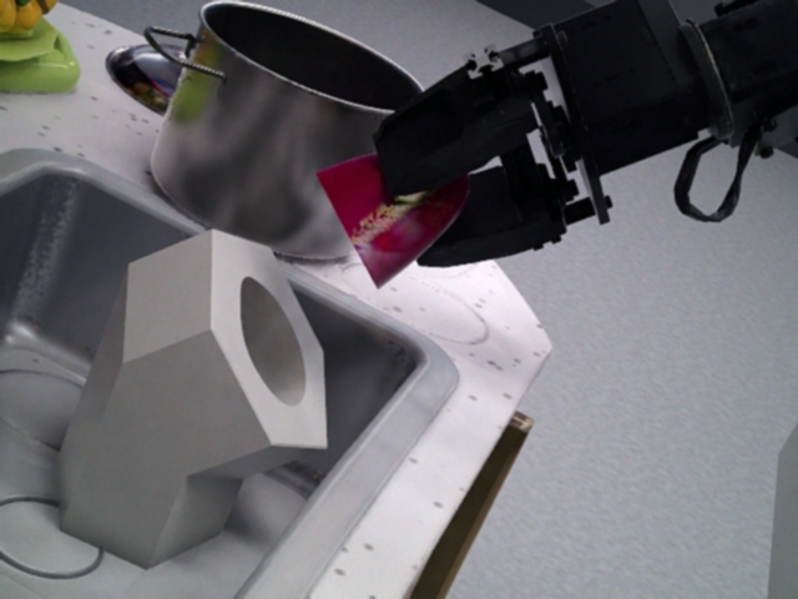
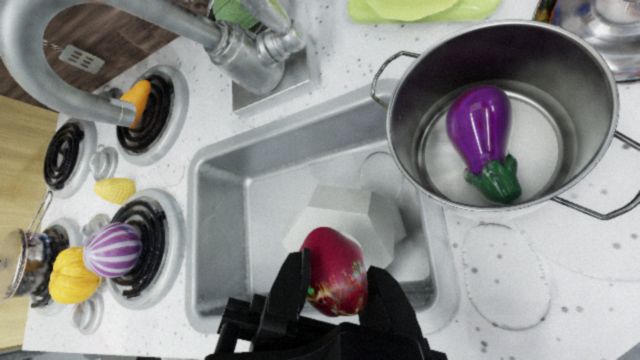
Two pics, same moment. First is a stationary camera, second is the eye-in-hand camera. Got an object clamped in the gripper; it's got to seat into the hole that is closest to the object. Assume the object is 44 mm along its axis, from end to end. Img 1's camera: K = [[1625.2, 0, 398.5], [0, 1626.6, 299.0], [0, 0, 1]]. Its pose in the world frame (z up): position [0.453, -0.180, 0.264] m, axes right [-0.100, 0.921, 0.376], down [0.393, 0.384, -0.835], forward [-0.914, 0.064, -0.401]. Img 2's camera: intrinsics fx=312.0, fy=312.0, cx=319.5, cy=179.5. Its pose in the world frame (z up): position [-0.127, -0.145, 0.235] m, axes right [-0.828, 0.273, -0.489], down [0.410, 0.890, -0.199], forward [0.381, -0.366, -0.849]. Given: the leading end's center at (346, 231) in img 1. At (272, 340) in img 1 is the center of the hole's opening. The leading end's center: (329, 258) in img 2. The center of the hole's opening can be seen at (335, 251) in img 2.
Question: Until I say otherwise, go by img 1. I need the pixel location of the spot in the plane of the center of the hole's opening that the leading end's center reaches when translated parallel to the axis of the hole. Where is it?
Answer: (255, 268)
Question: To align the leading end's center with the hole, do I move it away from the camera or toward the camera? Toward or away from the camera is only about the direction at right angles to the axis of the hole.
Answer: toward
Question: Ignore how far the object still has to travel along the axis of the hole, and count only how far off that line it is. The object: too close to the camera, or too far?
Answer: Too far
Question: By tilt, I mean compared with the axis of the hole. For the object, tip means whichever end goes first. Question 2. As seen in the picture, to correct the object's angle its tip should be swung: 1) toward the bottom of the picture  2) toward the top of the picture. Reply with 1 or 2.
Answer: 2
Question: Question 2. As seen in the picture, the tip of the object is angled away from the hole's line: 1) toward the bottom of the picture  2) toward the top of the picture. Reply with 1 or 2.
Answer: 1
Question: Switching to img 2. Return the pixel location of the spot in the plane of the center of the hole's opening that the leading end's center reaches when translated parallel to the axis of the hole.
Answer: (339, 224)
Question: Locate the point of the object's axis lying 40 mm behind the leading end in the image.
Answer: (335, 303)
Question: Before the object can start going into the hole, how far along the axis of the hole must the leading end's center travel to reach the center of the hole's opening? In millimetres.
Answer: 35 mm
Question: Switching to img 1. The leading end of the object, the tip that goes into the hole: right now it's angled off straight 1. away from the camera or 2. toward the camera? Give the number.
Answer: 2
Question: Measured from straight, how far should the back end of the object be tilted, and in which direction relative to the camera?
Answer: 18°, toward the camera
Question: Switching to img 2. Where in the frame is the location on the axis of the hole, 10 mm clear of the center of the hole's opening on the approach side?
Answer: (332, 261)
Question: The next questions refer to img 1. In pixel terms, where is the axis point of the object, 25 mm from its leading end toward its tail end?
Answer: (414, 195)
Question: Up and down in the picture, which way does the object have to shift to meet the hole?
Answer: Down
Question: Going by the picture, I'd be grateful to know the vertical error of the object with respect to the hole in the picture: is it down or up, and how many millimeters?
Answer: Up, 24 mm
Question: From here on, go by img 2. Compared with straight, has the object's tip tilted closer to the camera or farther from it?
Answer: Farther from the camera.
